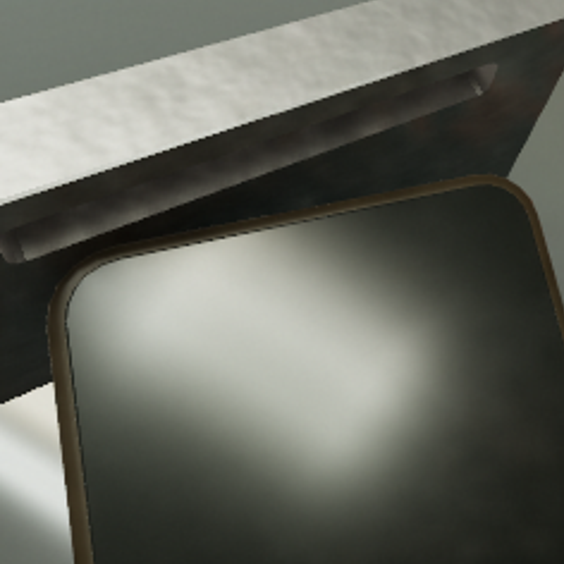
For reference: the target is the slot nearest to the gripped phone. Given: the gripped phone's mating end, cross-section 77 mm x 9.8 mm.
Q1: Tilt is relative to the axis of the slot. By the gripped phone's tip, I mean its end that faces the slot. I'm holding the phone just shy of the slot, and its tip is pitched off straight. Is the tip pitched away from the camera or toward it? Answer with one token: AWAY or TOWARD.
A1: TOWARD

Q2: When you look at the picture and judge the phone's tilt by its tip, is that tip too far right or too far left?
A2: The tip is too far right.

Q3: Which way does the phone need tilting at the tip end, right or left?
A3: Left

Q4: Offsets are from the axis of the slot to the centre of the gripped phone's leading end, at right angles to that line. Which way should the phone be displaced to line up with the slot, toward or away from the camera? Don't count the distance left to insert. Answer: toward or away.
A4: toward

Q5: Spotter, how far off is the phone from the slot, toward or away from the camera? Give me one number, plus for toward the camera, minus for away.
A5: -11.5 mm
